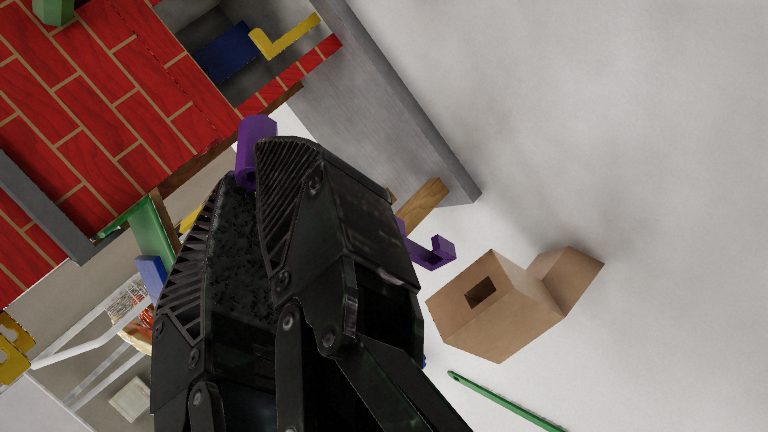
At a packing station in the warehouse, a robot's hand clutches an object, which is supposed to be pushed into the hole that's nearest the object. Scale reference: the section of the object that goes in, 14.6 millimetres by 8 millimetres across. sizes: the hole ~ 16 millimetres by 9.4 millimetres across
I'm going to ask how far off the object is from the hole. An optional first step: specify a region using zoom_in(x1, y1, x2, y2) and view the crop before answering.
zoom_in(350, 190, 530, 370)
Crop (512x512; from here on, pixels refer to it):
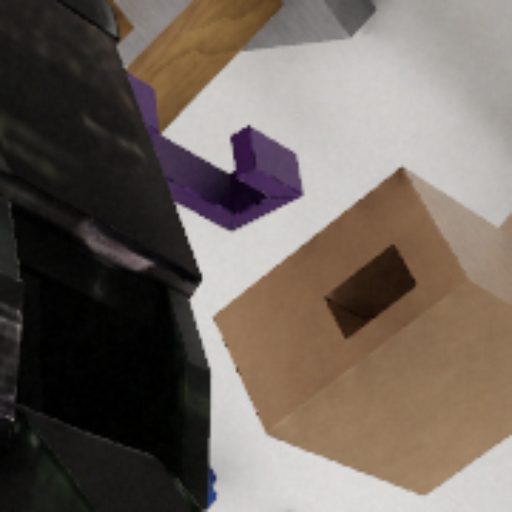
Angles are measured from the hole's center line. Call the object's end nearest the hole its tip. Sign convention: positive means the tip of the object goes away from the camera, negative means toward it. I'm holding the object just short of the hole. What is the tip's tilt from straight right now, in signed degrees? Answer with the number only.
-4
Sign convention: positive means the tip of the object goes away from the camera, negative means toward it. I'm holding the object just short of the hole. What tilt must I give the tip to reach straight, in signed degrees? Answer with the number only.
4
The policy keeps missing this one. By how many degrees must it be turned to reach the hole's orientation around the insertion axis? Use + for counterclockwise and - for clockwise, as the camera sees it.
15°
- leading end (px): (264, 193)
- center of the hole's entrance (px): (369, 291)
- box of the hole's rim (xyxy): [323, 242, 417, 340]
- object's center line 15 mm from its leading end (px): (204, 159)
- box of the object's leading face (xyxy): [225, 153, 305, 234]
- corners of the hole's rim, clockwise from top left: (323, 297), (393, 242), (417, 285), (345, 340)
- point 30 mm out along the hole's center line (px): (271, 239)
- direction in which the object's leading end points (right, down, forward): [0.67, 0.39, 0.63]
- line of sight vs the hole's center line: 35 degrees
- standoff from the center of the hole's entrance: 35 mm
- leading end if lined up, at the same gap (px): (253, 229)
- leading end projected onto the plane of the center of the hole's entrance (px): (379, 258)
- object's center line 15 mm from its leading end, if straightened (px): (208, 162)
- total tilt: 4 degrees
